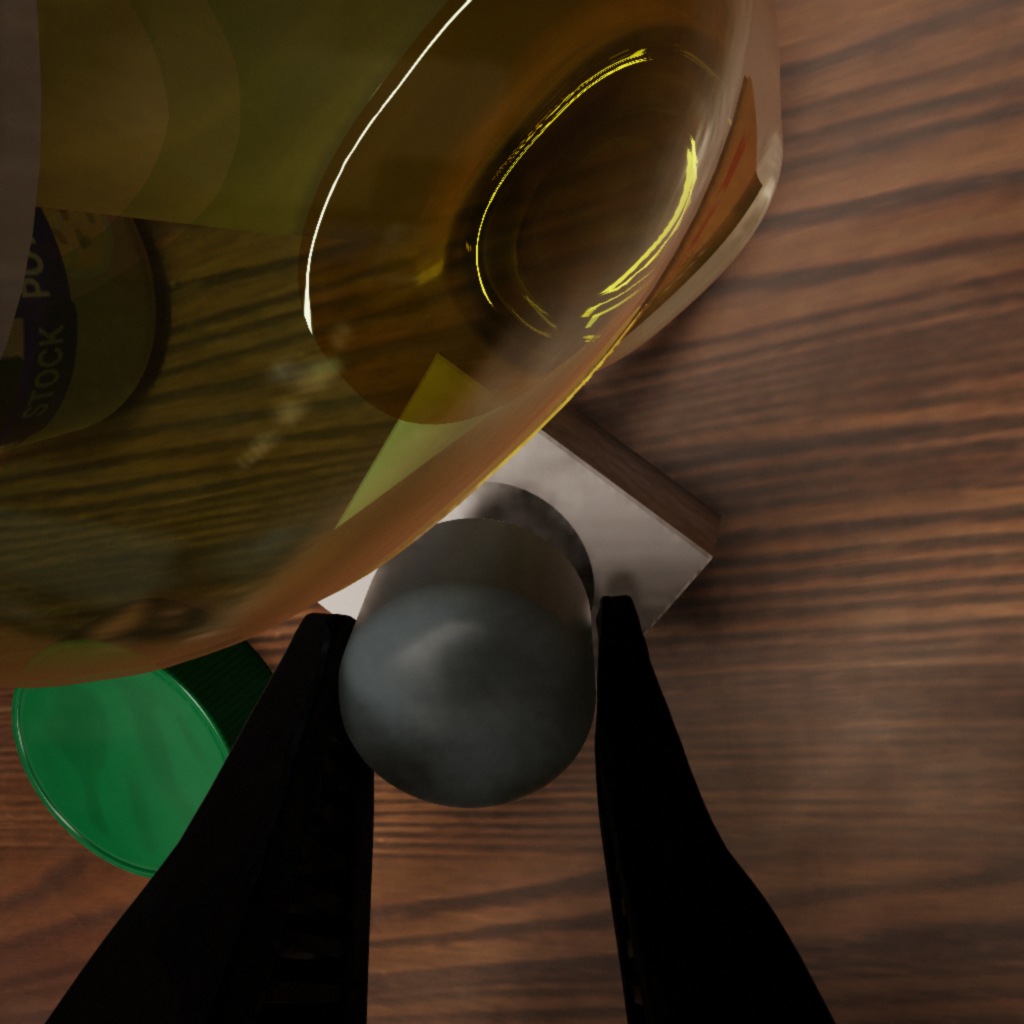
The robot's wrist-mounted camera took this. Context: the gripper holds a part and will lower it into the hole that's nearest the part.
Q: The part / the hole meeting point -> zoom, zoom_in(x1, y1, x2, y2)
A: zoom_in(210, 330, 700, 820)
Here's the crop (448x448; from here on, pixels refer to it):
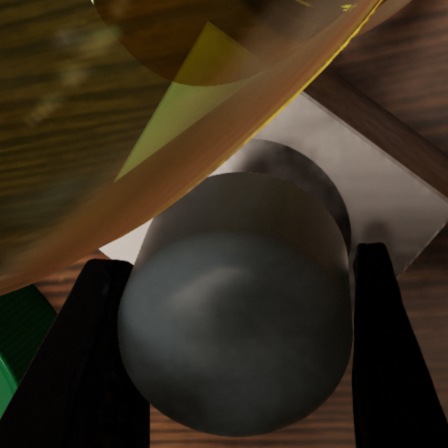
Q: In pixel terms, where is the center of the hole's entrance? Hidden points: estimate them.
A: [259, 228]
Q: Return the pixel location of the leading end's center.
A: [244, 266]
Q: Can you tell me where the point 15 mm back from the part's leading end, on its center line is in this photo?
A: [237, 318]
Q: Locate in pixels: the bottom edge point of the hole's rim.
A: [260, 311]
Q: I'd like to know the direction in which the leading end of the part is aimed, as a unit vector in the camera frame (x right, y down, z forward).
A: [0.04, -0.38, 0.93]
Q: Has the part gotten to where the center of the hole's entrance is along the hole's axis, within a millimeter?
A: no
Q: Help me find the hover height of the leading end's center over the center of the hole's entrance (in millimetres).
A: 24
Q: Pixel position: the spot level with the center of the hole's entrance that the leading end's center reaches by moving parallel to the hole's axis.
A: [285, 214]
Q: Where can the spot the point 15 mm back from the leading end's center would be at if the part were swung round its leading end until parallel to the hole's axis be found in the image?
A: [210, 309]
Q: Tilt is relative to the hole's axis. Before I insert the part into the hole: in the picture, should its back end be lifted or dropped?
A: Lifted
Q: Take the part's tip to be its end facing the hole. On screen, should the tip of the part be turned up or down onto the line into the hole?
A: down
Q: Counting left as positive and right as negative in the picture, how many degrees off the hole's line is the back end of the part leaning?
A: -15°
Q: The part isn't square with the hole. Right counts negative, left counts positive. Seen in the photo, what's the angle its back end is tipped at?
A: -15°
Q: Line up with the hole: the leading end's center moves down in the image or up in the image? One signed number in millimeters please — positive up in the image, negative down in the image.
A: -4
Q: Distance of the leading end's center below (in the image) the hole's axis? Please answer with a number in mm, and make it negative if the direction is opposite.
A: -4
